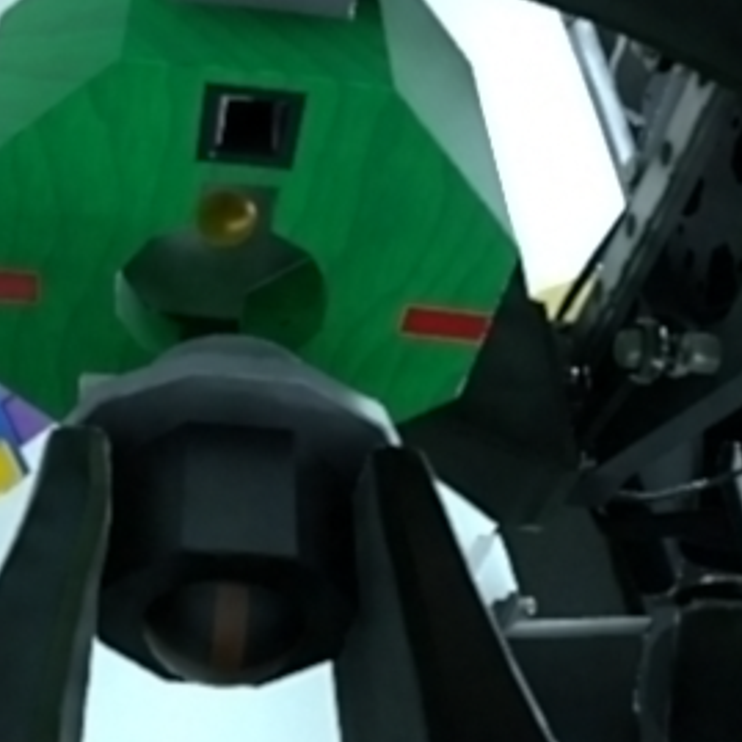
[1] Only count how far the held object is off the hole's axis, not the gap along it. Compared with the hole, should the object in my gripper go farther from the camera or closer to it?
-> It should go closer to the camera.

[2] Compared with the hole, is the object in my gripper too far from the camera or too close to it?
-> It's too far from the camera.

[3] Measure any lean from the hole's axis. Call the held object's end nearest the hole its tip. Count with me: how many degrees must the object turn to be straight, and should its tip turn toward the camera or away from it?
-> 4 degrees, toward the camera.

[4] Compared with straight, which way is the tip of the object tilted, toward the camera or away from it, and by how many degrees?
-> Away from the camera, 4°

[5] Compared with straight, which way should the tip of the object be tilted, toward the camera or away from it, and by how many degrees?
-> Toward the camera, 4°

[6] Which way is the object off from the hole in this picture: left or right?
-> right

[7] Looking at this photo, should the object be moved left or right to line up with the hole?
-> It should be moved left.

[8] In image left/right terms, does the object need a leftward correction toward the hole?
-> Yes
